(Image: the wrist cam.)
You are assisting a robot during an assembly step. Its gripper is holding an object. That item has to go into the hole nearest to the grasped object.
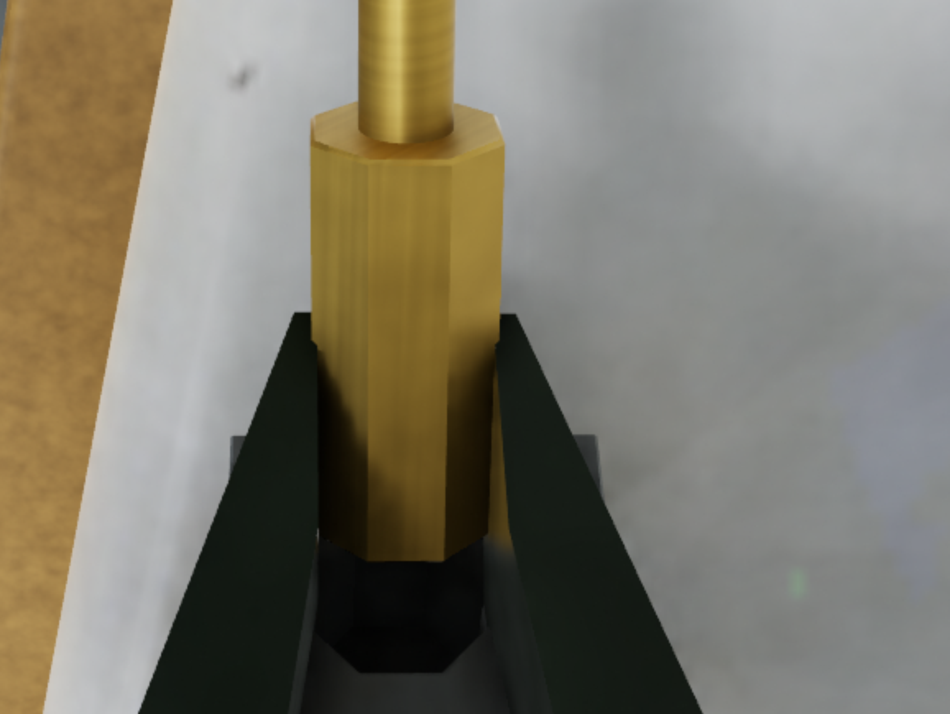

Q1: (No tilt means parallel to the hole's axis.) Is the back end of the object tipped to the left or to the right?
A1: left

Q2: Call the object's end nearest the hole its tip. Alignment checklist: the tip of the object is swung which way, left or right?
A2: right

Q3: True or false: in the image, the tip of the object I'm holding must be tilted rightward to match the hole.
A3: False

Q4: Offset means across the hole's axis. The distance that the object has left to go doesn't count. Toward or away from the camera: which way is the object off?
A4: Away from the camera

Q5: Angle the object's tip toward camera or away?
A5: away

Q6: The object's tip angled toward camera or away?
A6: toward

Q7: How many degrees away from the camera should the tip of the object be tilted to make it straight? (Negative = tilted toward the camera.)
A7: 28°
